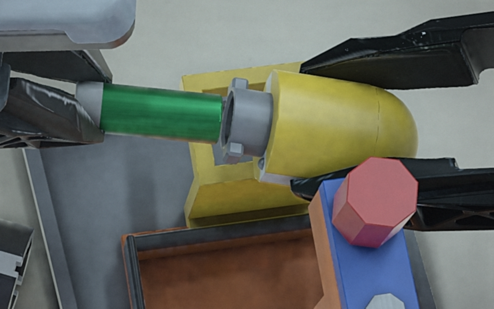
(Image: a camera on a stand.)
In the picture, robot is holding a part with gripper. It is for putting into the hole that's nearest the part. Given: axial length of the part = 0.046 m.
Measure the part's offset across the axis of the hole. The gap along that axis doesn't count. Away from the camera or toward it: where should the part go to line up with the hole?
Away from it

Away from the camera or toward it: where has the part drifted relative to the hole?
Toward it

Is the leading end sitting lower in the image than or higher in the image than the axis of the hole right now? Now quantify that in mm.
0.5 mm lower

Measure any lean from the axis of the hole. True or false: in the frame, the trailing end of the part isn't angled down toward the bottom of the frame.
False

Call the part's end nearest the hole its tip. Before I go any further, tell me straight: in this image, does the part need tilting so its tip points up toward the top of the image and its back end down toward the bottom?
No

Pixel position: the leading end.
(220,119)

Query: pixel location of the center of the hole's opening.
(227,119)

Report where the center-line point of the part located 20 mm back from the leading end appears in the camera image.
(154,113)

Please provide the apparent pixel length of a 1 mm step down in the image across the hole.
3.3

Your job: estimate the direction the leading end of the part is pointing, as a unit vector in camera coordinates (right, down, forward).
[0.99, 0.10, 0.10]

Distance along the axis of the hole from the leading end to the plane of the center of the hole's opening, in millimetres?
3.0 mm

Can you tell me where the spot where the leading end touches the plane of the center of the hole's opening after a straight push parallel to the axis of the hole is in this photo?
(229,121)

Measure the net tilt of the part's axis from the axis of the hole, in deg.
5
